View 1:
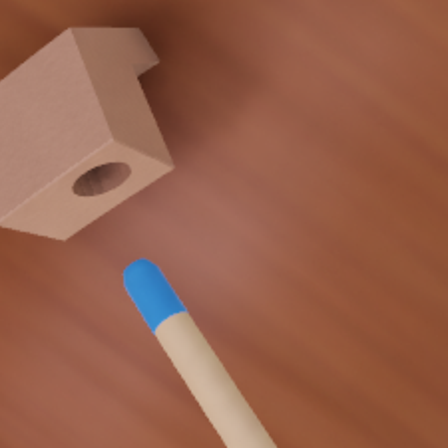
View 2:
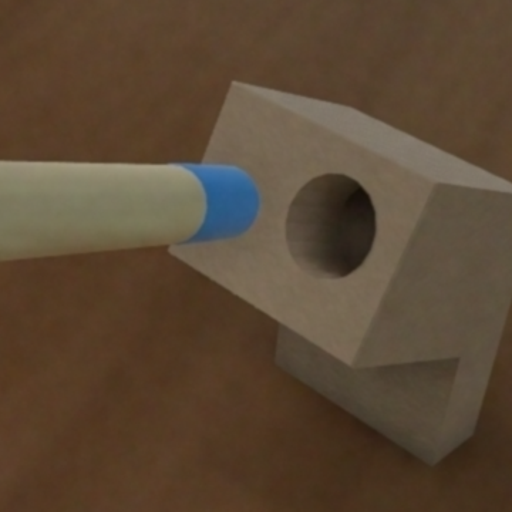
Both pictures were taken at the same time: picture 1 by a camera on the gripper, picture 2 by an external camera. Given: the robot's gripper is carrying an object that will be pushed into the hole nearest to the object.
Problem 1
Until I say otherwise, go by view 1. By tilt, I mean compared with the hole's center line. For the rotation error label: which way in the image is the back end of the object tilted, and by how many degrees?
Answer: Right, 10°
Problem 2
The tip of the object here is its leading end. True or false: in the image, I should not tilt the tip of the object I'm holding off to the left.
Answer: True
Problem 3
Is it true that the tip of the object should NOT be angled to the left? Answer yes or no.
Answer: yes
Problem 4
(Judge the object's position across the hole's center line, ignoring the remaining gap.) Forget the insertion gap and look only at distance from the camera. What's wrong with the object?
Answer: Too close to the camera.
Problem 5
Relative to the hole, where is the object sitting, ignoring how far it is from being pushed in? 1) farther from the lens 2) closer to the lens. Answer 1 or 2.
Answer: 2
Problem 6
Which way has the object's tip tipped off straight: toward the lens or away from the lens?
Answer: Away from the lens, by 6°.
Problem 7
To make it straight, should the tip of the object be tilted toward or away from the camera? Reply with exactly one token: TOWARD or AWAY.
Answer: TOWARD
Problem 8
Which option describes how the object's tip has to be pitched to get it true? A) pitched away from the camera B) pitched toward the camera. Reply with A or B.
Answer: B
